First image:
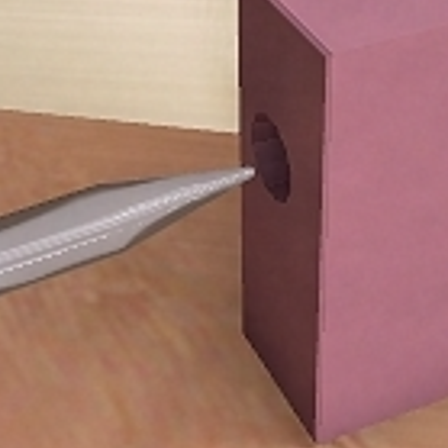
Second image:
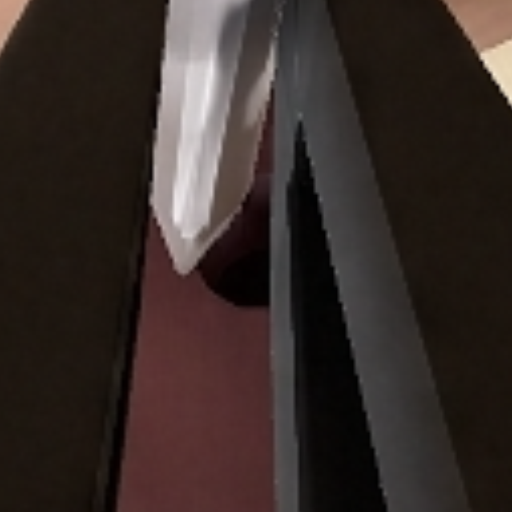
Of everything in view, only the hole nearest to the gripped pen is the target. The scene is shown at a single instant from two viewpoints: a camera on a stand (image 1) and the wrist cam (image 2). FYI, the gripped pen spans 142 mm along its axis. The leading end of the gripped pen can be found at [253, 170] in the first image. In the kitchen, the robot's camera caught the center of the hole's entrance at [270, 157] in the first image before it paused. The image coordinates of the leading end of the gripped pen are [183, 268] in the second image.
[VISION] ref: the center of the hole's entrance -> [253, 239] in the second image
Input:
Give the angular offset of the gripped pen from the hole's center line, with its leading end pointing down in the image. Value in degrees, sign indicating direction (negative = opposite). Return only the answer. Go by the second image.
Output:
11

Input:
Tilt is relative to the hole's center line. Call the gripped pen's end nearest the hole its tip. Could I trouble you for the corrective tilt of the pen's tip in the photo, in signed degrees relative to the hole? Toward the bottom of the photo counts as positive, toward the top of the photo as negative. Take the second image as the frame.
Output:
-11°

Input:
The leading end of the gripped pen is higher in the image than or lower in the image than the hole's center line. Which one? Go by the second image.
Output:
Lower

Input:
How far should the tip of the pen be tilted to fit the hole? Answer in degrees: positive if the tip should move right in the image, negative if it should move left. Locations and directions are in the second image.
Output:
+9°

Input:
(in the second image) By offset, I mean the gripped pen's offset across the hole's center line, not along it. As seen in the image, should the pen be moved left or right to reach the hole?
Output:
Right

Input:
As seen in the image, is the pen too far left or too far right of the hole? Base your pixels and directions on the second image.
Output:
Too far left
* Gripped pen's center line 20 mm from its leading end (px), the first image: [76, 230]
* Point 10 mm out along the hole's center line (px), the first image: [189, 180]
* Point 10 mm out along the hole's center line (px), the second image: [246, 205]
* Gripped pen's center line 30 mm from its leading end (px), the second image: [210, 66]
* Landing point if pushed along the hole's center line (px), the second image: [188, 283]
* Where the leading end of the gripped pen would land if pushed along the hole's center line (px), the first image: [292, 159]

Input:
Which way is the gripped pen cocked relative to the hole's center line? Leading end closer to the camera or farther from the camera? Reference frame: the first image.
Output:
Closer

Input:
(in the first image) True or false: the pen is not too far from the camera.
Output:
True

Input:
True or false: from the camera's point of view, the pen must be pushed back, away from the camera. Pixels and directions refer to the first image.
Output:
True

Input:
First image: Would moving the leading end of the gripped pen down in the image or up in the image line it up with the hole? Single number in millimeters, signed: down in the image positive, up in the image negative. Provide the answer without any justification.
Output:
-1

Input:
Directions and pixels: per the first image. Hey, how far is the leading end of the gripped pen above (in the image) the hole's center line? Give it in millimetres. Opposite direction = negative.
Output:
-1
